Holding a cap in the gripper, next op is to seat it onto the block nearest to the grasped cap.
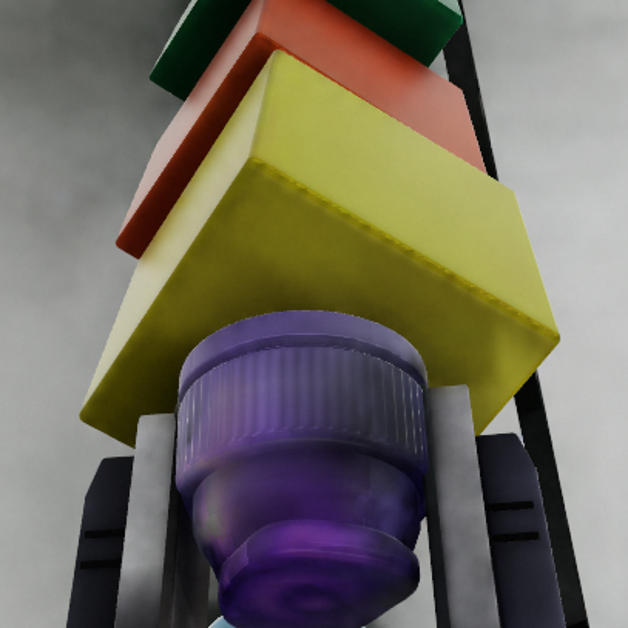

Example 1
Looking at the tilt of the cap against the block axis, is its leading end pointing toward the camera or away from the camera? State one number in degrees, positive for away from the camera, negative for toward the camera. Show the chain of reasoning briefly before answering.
If it were straight, the cap would be seen about 34° from end-on
It's seen about 57° from end-on
Its tail end leans 57 - 34 = 23° away from the camera, so its leading end points toward the camera
Answer: -23

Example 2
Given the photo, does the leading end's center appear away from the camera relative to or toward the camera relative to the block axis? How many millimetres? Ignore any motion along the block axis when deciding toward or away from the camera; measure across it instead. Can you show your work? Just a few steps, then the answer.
Leading end at (303, 382), block at (311, 382)
Gap along the axis ≈ 9.2 mm
Pushed straight on, it lands at (306, 344)
Its miss has a component of 37.7 px toward the camera
Scale that way ≈ 6.15 px/mm
Offset = 37.7 / 6.15 = 6.1 mm
Answer: Toward, 6.1 mm

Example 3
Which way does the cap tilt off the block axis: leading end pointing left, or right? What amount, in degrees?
Left, 5 degrees

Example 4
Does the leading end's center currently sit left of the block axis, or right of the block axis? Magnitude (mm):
Left, 1.1 mm

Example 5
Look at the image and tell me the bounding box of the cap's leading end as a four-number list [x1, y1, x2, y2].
[179, 308, 426, 444]

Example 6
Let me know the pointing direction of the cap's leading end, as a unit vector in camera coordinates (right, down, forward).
[0.00, -0.72, 0.70]

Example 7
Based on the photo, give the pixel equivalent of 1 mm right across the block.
7.2

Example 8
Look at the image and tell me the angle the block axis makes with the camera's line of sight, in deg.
34 degrees

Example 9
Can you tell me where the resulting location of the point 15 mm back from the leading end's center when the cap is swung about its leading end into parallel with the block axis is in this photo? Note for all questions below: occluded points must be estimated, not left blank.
(296, 454)

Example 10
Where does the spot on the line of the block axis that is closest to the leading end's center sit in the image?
(308, 422)
